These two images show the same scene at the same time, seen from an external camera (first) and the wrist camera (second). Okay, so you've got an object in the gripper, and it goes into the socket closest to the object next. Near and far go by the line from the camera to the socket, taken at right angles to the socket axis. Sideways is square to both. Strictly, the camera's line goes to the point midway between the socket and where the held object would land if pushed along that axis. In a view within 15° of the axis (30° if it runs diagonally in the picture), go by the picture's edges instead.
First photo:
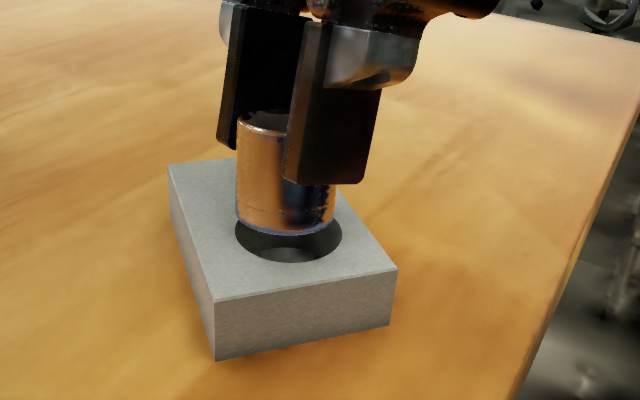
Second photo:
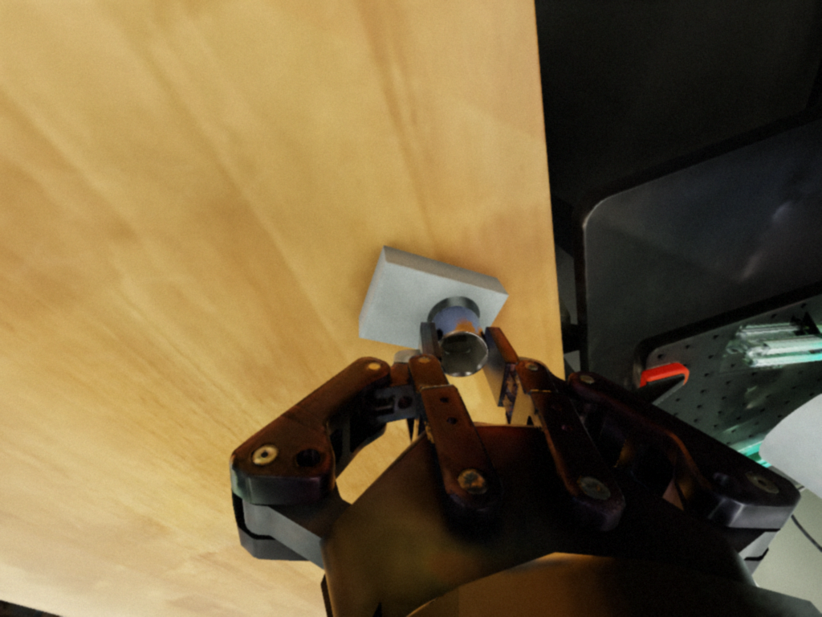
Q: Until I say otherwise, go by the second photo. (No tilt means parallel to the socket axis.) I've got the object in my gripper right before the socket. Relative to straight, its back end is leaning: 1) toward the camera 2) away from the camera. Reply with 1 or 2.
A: 1
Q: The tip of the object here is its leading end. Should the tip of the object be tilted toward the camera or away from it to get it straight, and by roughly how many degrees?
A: Toward the camera, 10°
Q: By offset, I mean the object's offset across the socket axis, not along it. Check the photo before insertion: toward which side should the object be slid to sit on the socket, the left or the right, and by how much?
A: The right, 1 mm
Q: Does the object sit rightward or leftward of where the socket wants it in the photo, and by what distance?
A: Leftward, 1 mm
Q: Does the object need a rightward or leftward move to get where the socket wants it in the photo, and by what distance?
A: Rightward, 1 mm
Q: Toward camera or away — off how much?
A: 1 mm away from the camera.
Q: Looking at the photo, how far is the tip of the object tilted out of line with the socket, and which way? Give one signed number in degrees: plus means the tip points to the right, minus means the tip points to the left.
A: 5°
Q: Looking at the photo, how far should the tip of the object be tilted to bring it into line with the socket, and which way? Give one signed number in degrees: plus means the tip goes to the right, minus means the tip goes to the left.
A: -5°
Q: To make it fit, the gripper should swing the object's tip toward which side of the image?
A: Left
